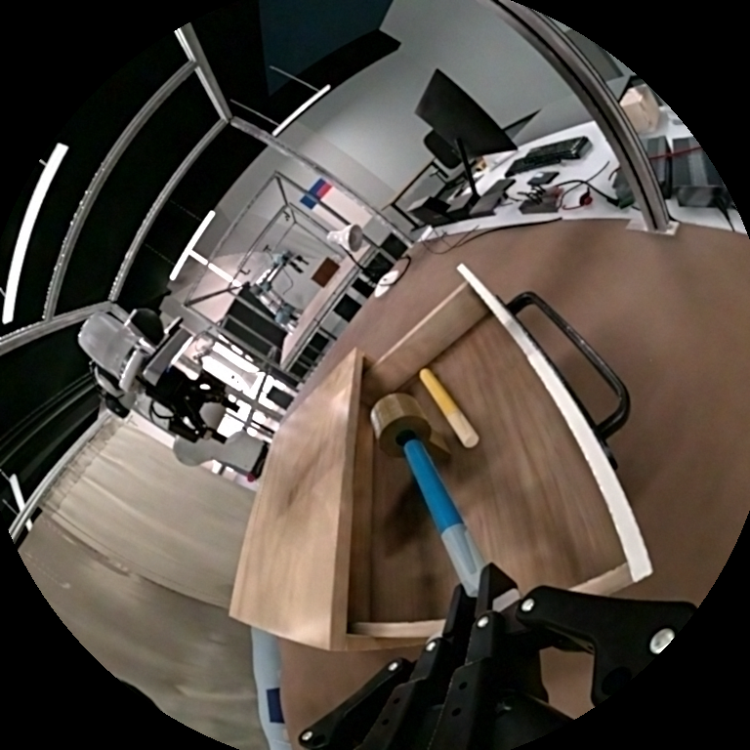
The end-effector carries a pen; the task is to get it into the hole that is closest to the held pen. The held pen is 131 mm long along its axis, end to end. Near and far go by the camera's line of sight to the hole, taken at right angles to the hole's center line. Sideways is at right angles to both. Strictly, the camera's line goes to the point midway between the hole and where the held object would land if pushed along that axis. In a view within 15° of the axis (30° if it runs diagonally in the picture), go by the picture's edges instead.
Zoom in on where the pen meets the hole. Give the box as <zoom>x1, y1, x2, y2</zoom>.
<zoom>350, 410, 460, 520</zoom>
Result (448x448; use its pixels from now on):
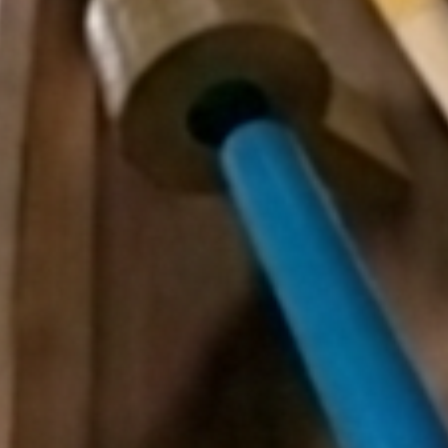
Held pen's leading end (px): (253, 145)
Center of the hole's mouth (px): (227, 113)
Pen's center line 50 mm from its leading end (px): (333, 312)
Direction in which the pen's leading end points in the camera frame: [-0.15, -0.33, 0.93]
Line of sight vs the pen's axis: 38°
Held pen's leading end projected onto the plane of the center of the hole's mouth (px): (238, 110)
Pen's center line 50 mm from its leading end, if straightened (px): (336, 335)
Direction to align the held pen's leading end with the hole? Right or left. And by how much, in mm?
Left, 2.4 mm
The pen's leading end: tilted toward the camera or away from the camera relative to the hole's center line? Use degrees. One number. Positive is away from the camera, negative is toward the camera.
7
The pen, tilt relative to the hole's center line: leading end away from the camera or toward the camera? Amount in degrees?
Away, 7°
